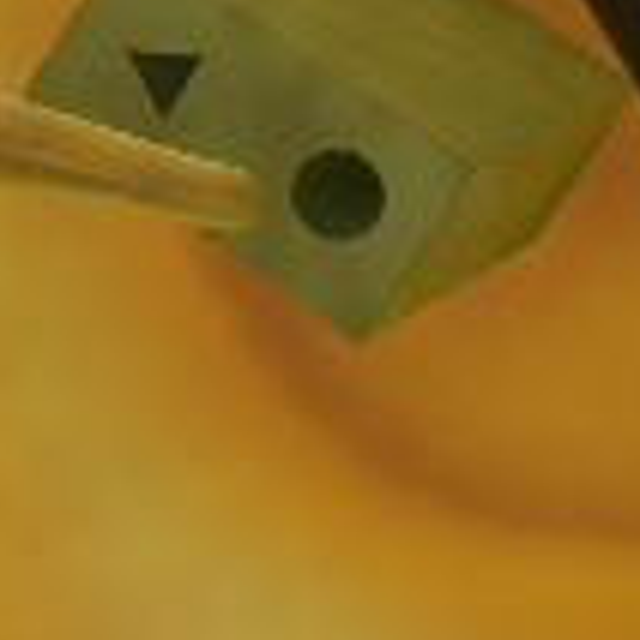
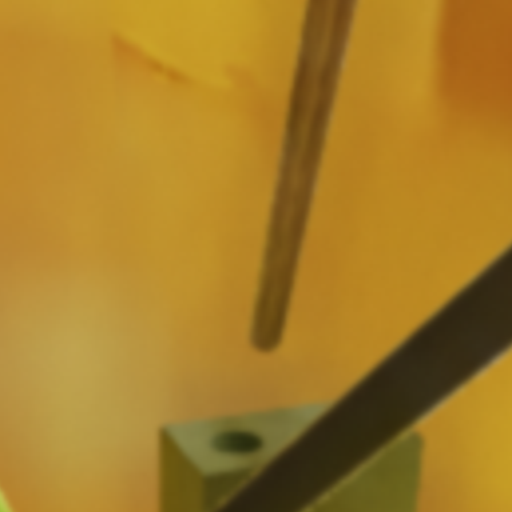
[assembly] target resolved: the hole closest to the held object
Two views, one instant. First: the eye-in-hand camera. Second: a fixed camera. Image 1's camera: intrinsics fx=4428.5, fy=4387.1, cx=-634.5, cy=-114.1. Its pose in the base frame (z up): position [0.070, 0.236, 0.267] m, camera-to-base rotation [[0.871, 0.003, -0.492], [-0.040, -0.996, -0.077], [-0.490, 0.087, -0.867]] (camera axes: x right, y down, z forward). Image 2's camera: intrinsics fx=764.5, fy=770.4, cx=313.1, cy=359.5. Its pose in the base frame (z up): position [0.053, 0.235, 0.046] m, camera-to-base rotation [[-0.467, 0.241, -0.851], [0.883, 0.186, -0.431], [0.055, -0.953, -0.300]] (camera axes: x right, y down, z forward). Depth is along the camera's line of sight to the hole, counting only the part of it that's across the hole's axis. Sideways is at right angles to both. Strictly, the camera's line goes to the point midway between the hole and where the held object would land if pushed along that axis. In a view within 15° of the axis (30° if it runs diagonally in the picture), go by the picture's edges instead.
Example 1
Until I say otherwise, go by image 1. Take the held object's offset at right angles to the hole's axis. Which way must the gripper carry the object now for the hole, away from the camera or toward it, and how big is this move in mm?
Toward the camera, 2.3 mm.

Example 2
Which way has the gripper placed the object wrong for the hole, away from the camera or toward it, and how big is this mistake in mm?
Away from the camera, 2.3 mm.

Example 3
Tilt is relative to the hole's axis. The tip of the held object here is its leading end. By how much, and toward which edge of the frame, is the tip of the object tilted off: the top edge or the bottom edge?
9° toward the bottom edge

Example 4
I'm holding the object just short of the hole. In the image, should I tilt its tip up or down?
Up

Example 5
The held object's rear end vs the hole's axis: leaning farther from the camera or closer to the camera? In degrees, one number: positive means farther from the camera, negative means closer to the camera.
-9

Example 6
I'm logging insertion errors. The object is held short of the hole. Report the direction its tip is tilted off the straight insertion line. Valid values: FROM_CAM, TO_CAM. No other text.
FROM_CAM

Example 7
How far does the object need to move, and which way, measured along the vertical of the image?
2.2 mm toward the bottom

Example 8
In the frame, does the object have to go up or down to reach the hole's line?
It has to go down in the frame.
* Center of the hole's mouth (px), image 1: [338, 195]
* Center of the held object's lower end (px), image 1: [237, 201]
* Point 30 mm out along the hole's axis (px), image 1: [169, 278]
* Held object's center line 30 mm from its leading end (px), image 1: [93, 165]
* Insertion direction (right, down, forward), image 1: [0.49, -0.09, 0.87]
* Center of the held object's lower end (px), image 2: [262, 349]
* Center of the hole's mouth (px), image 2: [235, 442]
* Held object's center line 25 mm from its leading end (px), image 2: [313, 96]
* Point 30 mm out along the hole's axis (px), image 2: [243, 136]
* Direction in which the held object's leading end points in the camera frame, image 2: [-0.21, 0.87, 0.45]
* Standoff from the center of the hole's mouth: 9.4 mm
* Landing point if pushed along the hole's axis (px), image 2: [259, 434]
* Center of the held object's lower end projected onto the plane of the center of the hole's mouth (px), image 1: [287, 177]

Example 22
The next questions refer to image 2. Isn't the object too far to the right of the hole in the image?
Yes

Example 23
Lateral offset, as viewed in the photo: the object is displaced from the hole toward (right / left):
Right
